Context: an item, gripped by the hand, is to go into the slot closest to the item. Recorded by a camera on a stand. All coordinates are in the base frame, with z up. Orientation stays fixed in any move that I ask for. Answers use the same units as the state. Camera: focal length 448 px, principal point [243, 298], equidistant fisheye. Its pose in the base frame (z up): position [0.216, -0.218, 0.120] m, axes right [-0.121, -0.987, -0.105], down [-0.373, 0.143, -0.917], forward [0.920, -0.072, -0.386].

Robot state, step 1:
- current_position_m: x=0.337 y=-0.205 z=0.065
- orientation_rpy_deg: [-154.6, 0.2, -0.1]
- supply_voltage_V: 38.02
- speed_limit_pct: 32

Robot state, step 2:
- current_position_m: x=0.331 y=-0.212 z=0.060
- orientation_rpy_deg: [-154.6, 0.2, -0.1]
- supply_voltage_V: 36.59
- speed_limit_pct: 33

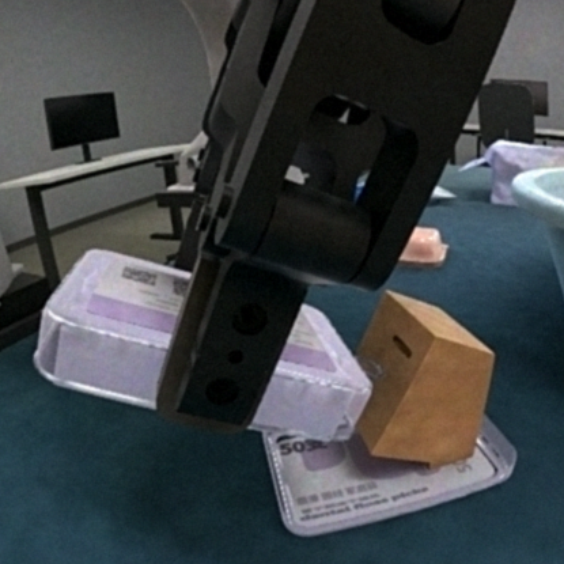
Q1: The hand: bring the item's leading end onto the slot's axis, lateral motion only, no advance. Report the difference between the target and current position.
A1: x=0.000 y=-0.004 z=0.009

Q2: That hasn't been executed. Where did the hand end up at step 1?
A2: x=0.337 y=-0.205 z=0.065

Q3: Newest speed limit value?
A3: 33%

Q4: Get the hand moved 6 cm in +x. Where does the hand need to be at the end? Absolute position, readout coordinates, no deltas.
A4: x=0.391 y=-0.212 z=0.060
